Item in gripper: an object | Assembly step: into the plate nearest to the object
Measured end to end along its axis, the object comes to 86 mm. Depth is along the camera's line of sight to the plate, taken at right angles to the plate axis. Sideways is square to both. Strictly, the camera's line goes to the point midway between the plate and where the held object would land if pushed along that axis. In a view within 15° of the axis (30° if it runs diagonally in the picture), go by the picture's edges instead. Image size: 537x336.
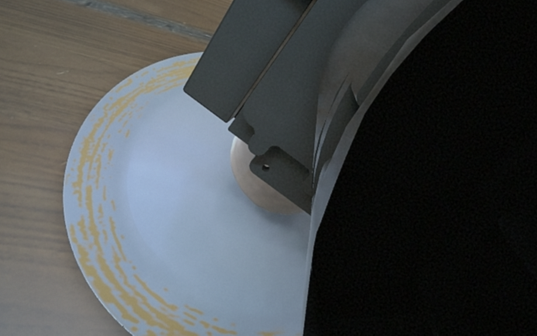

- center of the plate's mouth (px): [263, 164]
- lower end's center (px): [278, 164]
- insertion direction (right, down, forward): [-0.26, 0.56, 0.79]
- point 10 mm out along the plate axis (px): [267, 157]
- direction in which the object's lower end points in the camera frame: [-0.39, 0.42, 0.82]
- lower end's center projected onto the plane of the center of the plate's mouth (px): [270, 177]
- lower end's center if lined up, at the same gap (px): [270, 150]
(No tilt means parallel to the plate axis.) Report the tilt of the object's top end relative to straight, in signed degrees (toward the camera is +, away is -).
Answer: +3°
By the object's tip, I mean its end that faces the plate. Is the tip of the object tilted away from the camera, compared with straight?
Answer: Yes
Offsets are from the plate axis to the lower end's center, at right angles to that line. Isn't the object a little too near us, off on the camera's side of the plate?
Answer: Yes
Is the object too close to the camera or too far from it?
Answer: Too close
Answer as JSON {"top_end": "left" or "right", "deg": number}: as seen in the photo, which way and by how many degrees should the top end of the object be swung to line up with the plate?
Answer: {"top_end": "left", "deg": 11}
